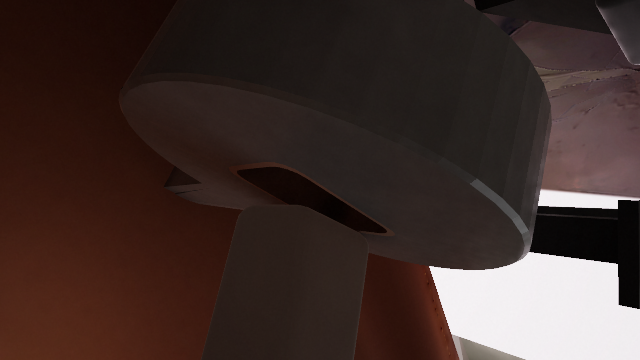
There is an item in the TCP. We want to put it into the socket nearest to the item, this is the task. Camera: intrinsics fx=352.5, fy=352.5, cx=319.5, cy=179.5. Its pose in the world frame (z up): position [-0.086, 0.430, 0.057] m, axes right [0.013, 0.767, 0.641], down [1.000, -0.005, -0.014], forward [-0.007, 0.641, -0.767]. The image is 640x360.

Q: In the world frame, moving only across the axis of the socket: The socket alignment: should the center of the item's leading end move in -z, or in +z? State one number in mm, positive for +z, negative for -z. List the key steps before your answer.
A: Move right ≈ -0.8 mm, along [0.37, 0.71, 0.60]
Move away from the camera ≈ -6.1 mm, along [0.28, 0.53, -0.80]
z: -0.8 × 0.6 + -6.1 × -0.8 = 4.4 mm
Answer: +4.4

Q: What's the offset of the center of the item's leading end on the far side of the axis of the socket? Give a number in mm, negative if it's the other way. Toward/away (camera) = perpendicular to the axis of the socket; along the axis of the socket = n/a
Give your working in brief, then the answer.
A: Leading end at (309, 218), socket at (312, 203)
Gap along the axis ≈ 2.0 mm
Pushed straight in, it lands at (313, 210)
Its miss has a component of 6.5 px away from the camera
Scale that way ≈ 1.07 px/mm
Offset = 6.5 / 1.07 = 6.1 mm
Answer: +6.1

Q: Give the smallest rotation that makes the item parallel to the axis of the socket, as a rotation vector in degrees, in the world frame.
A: [3, 5, -8]

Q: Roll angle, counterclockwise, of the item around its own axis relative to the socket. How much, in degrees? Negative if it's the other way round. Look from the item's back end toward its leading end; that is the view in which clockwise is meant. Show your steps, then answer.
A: Across its leading end, its midline runs from (281, 217) to (342, 219)
Matched to the socket, that would run from (287, 219) to (336, 217)
So it's rolled about 13° clockwise
Answer: -13

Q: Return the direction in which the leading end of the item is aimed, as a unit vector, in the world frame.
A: [-0.94, 0.34, -0.10]

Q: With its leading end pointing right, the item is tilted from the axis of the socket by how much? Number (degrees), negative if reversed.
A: -10
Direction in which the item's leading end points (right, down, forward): [0.18, -0.94, 0.30]
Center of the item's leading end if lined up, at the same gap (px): (308, 212)
